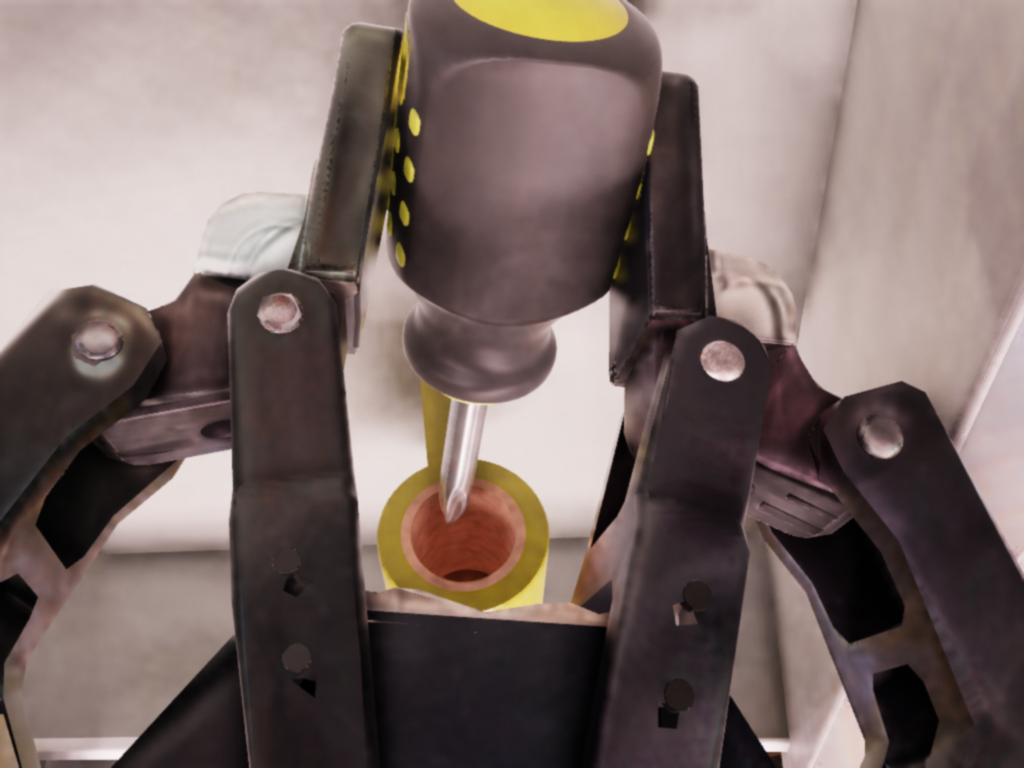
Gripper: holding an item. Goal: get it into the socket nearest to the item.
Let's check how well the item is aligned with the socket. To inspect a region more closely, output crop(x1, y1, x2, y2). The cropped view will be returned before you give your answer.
crop(210, 230, 650, 670)
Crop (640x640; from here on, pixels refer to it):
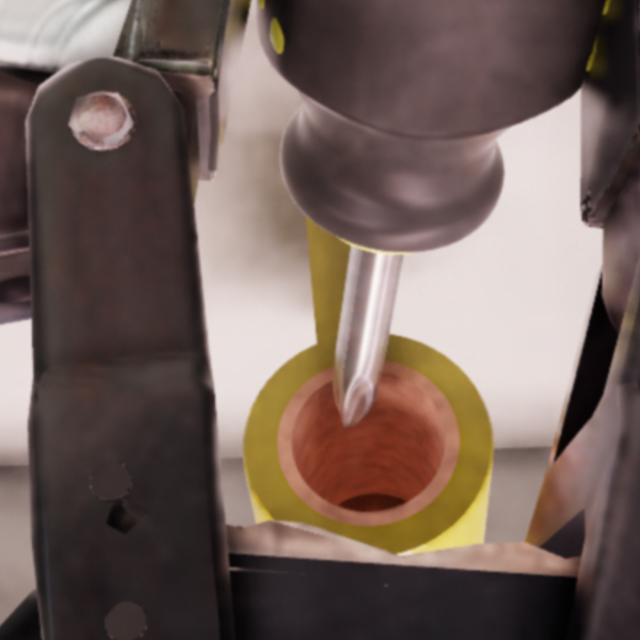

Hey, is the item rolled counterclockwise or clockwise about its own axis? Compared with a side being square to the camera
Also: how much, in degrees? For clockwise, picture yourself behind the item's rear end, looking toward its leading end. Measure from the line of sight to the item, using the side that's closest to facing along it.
23 degrees counterclockwise

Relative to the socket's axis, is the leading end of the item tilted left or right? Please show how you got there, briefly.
Leading end at (348, 423)
50 mm back along its center line: (400, 123)
If it were straight, that would be at (331, 199)
The difference has a component of 74.6 px right
At about 9.75 px/mm, that's 74.6 / 9.75 = 7.7 mm
Its rear end leans asin(7.7 / 50) = 9° that way, so its leading end points left
=> left

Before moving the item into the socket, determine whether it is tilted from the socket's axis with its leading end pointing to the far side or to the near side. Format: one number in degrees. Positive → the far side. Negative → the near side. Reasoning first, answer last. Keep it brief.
If it were straight, the item would be seen about 26° from end-on
It's seen about 39° from end-on
Its rear end leans 39 - 26 = 13° to the far side, so its leading end points to the near side
=> -13

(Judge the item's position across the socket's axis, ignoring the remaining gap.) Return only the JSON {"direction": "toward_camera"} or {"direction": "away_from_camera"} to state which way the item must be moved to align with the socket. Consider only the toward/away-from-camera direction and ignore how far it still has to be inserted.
{"direction": "toward_camera"}

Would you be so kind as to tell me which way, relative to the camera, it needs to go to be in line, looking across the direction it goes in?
Toward the camera

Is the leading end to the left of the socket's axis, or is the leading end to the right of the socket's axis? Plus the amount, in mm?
2.4 mm left

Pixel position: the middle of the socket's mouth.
(368, 439)

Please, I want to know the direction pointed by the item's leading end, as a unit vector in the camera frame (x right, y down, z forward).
[-0.15, 0.72, 0.67]

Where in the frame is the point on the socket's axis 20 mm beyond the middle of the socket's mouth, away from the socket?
(364, 364)

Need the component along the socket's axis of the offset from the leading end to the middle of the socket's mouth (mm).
0.5

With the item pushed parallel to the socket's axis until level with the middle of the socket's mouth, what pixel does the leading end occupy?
(348, 425)

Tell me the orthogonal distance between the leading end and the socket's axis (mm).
3.3
